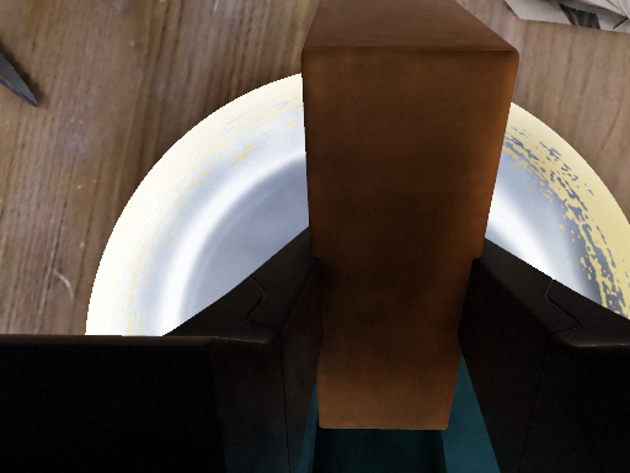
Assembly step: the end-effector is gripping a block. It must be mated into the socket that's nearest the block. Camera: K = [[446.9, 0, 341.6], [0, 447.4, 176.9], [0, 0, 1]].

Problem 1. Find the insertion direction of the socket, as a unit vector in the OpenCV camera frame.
[0.00, 0.87, 0.50]

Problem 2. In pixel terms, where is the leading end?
[377, 347]

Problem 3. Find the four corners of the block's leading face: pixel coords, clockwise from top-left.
[328, 286], [420, 286], [447, 432], [318, 430]

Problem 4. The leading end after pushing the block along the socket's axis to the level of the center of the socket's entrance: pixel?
[376, 375]

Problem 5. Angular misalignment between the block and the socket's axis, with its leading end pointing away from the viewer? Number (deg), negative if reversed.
0

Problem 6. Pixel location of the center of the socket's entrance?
[375, 389]

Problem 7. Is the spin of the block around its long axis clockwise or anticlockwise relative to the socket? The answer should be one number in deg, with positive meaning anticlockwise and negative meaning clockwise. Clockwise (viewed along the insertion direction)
+1

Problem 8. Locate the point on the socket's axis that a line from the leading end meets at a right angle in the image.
[376, 361]

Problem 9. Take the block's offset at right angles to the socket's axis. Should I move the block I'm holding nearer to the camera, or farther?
I should move it nearer.

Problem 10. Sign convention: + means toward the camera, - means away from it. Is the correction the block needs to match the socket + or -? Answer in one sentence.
The correction is +.

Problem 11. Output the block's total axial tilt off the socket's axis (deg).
1°
